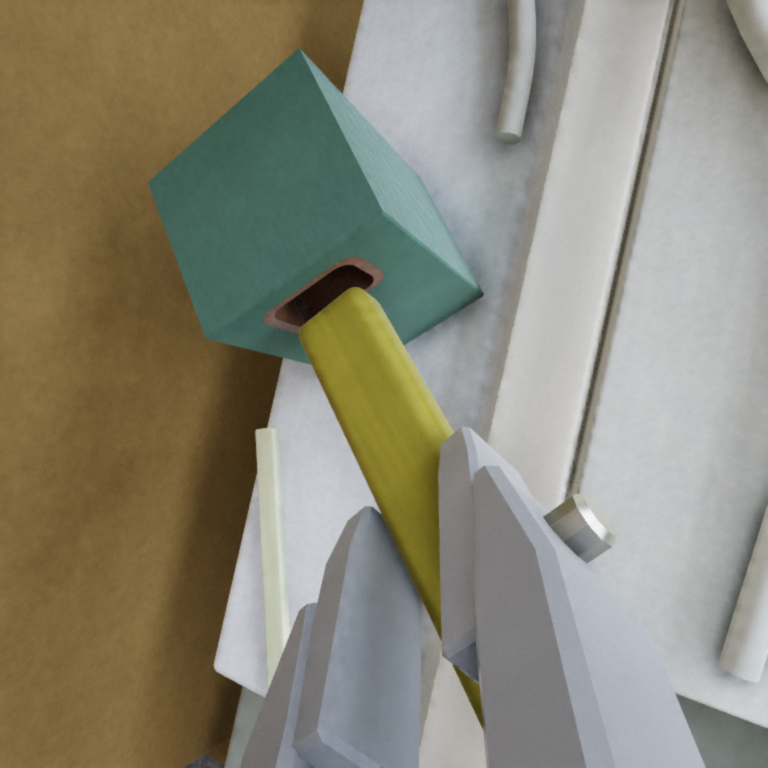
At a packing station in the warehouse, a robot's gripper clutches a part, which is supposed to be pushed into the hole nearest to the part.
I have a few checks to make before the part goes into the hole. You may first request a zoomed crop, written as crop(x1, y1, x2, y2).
crop(110, 120, 540, 550)
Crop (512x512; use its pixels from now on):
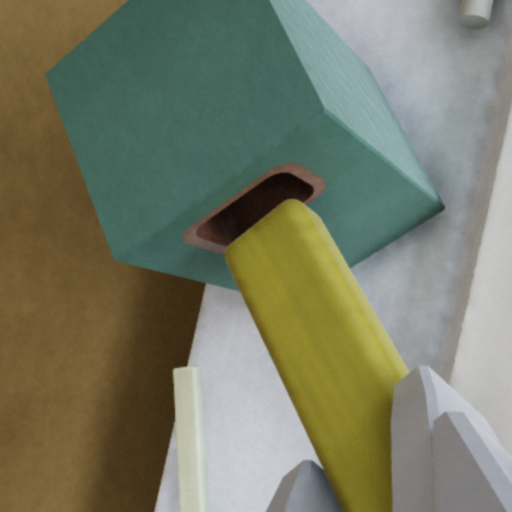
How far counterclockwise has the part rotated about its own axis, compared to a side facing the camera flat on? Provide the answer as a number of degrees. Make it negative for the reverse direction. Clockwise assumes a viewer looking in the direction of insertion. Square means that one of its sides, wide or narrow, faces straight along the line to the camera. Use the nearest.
+18
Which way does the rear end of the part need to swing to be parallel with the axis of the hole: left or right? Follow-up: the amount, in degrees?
left, 3°
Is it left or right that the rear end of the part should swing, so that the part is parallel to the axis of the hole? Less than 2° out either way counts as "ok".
left
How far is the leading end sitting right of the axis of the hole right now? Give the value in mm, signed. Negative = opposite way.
+0.8
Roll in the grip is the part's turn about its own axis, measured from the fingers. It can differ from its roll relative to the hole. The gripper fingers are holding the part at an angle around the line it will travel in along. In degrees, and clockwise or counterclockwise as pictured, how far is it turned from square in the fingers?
8 degrees, clockwise
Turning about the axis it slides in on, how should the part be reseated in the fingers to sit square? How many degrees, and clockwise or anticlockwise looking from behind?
8 degrees anticlockwise
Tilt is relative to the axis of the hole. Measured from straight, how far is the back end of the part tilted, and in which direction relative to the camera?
11°, toward the camera
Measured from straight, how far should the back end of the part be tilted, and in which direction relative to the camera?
11°, away from the camera
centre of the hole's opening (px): x=255, y=211
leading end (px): x=268, y=230
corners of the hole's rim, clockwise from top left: x=188, y=234, x=281, y=167, x=320, y=190, x=233, y=249
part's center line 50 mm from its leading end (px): x=383, y=451
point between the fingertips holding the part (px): x=380, y=448
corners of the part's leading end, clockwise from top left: x=216, y=247, x=289, y=189, x=318, y=212, x=249, y=266
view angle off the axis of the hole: 63°
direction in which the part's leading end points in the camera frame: [-0.41, -0.78, 0.48]
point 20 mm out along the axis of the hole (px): x=295, y=298
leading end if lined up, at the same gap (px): x=264, y=232
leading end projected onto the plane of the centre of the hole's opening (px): x=259, y=209
